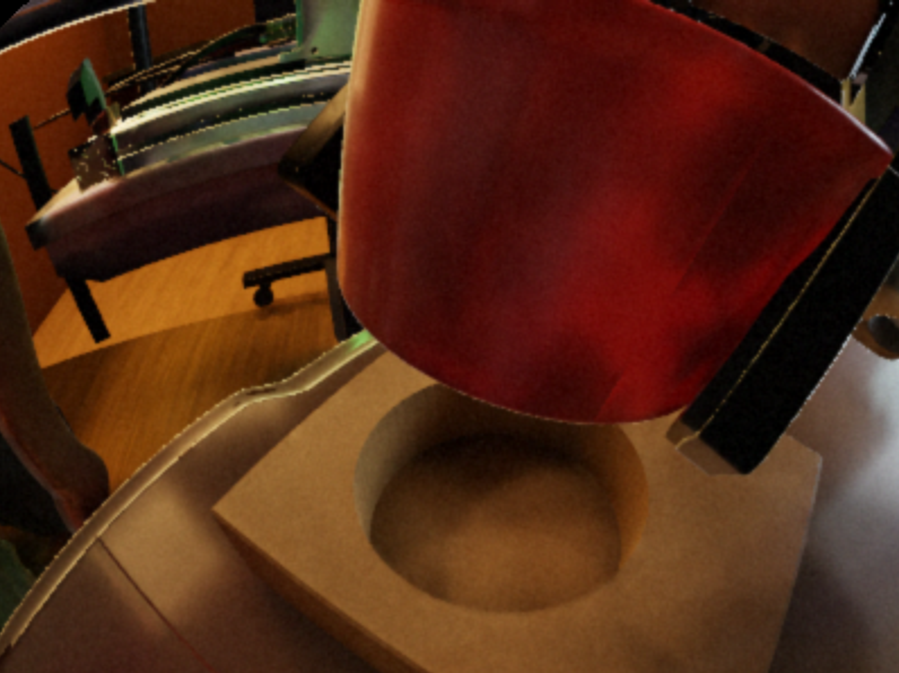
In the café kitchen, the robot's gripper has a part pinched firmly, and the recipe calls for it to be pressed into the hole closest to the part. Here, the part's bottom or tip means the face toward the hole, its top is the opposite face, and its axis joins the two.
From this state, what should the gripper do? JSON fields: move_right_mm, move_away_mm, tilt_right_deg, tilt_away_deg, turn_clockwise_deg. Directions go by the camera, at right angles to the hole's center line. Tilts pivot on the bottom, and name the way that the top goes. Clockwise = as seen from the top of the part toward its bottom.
{"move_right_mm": -1.3, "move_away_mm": -3.4, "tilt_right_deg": -10, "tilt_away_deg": 2, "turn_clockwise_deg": 0}
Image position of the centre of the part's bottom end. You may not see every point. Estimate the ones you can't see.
(538, 278)
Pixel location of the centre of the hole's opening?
(503, 472)
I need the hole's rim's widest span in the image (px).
296
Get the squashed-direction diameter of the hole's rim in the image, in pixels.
237
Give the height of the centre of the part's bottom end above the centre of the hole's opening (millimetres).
36
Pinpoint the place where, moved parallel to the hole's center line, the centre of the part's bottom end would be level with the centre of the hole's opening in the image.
(513, 458)
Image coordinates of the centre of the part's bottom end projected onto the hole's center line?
(526, 290)
